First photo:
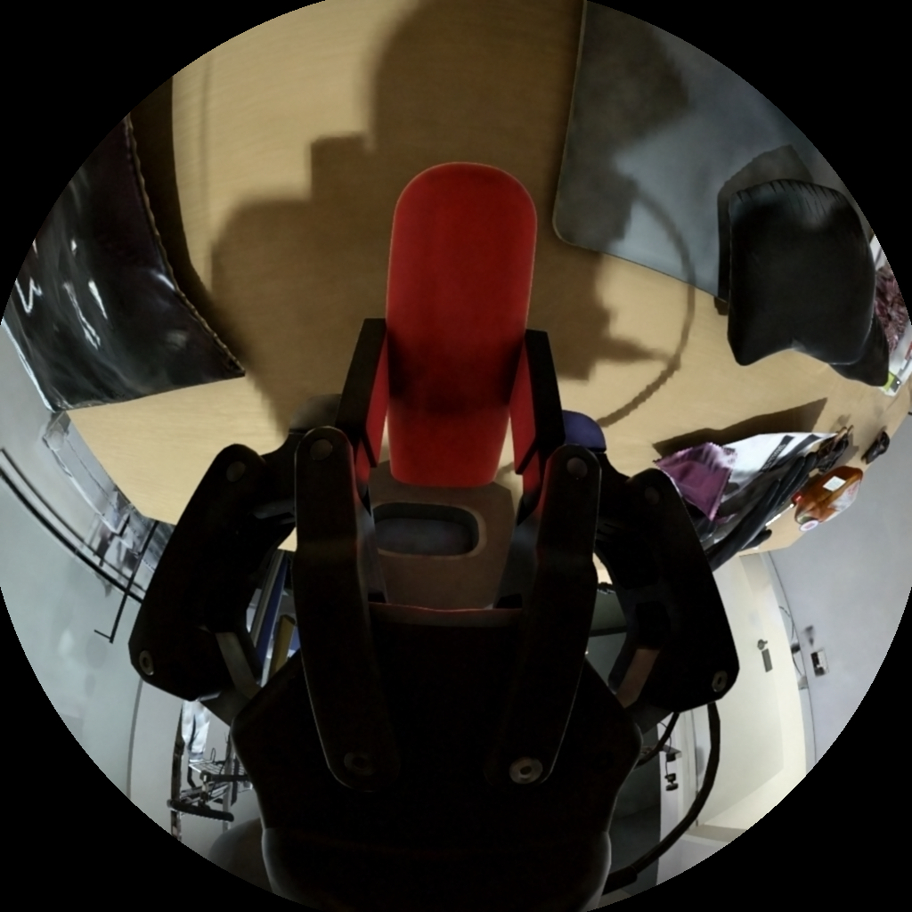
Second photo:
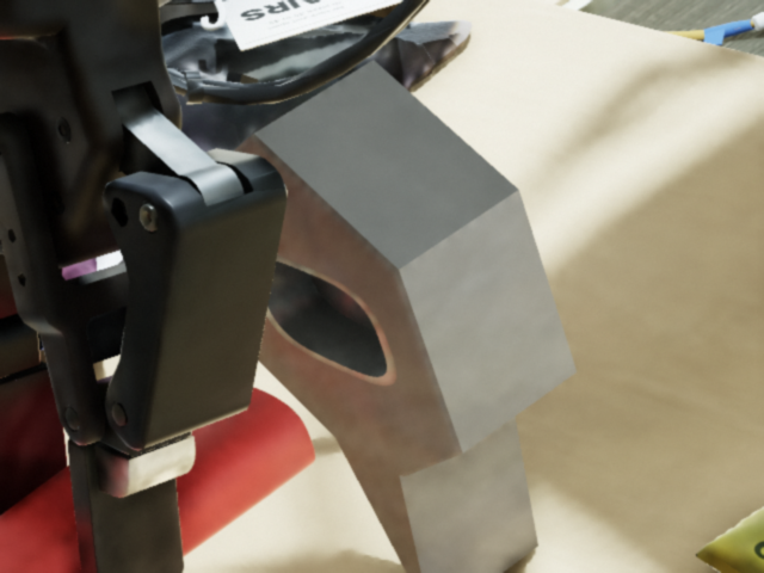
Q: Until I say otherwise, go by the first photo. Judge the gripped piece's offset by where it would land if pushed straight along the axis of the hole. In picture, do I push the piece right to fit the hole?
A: No

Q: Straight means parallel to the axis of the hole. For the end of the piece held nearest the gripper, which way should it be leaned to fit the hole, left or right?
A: right

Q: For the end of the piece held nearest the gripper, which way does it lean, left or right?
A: left

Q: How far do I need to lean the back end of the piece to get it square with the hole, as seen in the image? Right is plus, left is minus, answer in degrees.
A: 4°

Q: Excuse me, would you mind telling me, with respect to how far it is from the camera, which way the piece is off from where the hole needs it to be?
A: Too far from the camera

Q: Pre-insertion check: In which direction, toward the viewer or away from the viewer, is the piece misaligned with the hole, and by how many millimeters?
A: Away from the viewer, 17 mm

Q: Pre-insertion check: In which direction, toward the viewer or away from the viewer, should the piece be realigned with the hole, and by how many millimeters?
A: Toward the viewer, 17 mm
